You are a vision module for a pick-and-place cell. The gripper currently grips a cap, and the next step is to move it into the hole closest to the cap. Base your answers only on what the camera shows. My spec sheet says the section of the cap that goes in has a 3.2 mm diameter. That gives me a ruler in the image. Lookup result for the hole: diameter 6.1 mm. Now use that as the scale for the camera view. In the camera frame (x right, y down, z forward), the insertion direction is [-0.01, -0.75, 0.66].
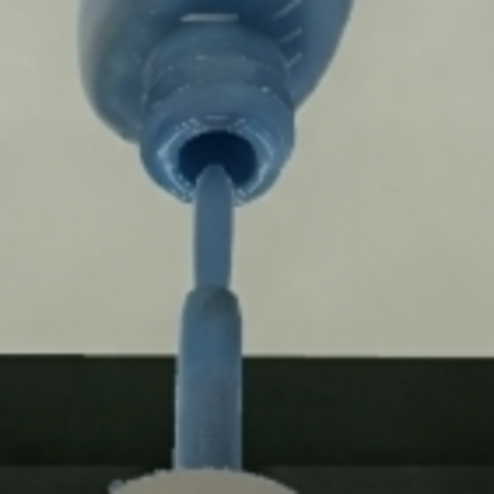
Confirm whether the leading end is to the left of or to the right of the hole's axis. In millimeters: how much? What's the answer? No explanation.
0 mm
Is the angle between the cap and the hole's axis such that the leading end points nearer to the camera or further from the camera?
nearer
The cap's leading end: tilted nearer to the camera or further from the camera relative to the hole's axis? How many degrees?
nearer, 7 degrees
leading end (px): (214, 169)
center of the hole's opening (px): (217, 162)
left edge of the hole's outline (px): (178, 162)
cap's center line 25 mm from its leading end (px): (208, 425)
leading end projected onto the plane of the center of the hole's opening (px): (214, 160)
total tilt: 7 degrees
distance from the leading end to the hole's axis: 0 mm
